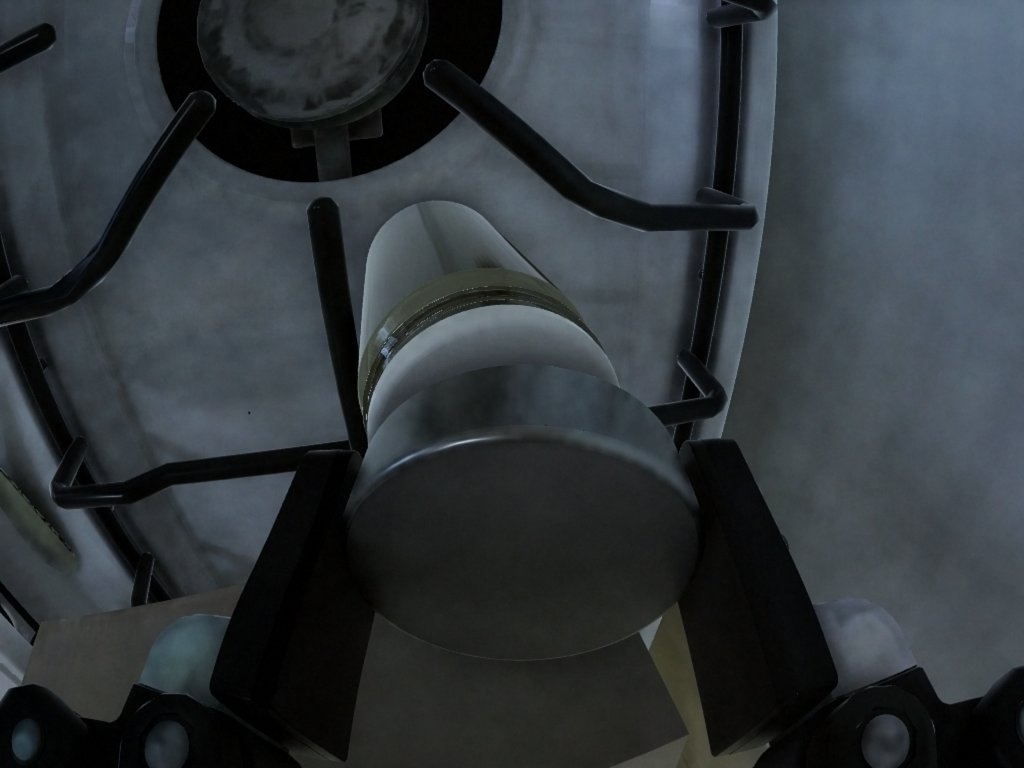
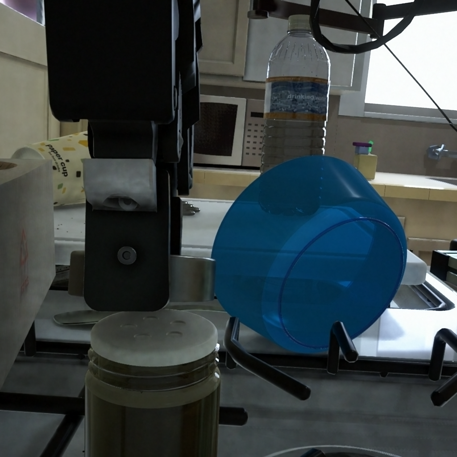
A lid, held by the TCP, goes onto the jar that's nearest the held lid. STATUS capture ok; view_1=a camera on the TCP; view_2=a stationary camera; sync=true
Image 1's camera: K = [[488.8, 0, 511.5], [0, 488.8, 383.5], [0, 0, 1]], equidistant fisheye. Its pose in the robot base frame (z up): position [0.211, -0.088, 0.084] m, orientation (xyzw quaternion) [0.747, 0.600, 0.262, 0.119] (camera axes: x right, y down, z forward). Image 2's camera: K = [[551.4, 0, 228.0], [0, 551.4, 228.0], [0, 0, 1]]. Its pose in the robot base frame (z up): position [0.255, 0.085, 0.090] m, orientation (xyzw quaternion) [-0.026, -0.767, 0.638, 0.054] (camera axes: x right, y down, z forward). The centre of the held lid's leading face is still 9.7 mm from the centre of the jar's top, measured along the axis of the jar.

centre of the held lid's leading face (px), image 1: (521, 504)
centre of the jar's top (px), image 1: (502, 440)
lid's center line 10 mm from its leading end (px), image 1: (522, 561)
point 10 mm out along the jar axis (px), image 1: (520, 484)
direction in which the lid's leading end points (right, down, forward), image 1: [0.01, -0.51, 0.86]
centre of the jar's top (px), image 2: (155, 327)
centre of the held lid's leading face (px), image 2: (142, 297)
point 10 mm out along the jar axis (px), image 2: (156, 296)
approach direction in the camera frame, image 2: [-0.05, 0.98, 0.18]
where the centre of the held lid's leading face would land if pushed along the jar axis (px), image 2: (141, 326)
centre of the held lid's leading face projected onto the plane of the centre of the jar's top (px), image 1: (505, 461)
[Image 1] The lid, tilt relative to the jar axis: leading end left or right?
right
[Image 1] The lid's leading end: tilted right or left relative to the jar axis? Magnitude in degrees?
right, 14°
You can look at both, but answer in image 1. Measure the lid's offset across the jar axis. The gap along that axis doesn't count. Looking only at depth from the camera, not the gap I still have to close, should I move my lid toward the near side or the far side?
Toward the near side.
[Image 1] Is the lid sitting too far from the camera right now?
Yes
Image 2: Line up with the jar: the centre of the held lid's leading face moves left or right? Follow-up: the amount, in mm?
right, 4.2 mm
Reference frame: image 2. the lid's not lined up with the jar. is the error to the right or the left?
to the left
